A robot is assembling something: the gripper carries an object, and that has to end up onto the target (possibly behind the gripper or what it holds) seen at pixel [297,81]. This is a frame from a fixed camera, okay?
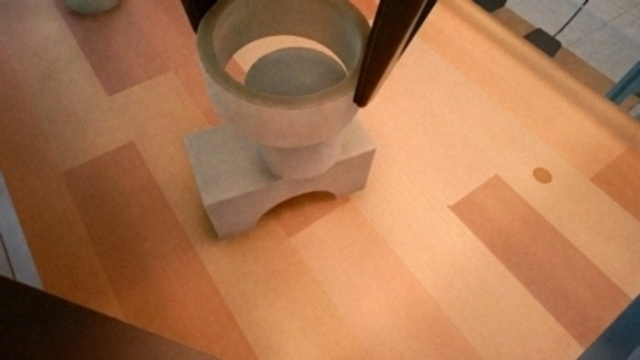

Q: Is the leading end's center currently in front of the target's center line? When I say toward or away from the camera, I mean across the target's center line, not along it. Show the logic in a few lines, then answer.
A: Leading end at (287, 82), target at (297, 81)
Gap along the axis ≈ 3.4 mm
Pushed straight on, it lands at (287, 91)
Its miss has a component of 9.7 px toward the viewer
Scale that way ≈ 2.71 px/mm
Offset = 9.7 / 2.71 = 3.6 mm
Final answer: Yes
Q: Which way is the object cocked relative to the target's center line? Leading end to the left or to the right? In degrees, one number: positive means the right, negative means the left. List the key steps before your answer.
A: Leading end at (287, 82)
10 mm back along its center line: (287, 53)
If it were straight, that would be at (285, 51)
The difference has a component of 1.7 px to the right
At about 4.23 px/mm, that's 1.7 / 4.23 = 0.4 mm
Its upper end leans asin(0.4 / 10) = 2° that way, so its leading end points to the left
Final answer: -2
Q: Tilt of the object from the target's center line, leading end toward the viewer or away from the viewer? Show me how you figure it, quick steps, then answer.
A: If it were straight, the object would be seen about 45° from end-on
It's seen about 41° from end-on
Its upper end leans 45 - 41 = 4° toward the viewer, so its leading end points away from the viewer
Final answer: Away
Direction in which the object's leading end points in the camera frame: [-0.09, 0.44, 0.89]
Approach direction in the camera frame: [-0.04, 0.51, 0.86]
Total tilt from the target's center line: 5°
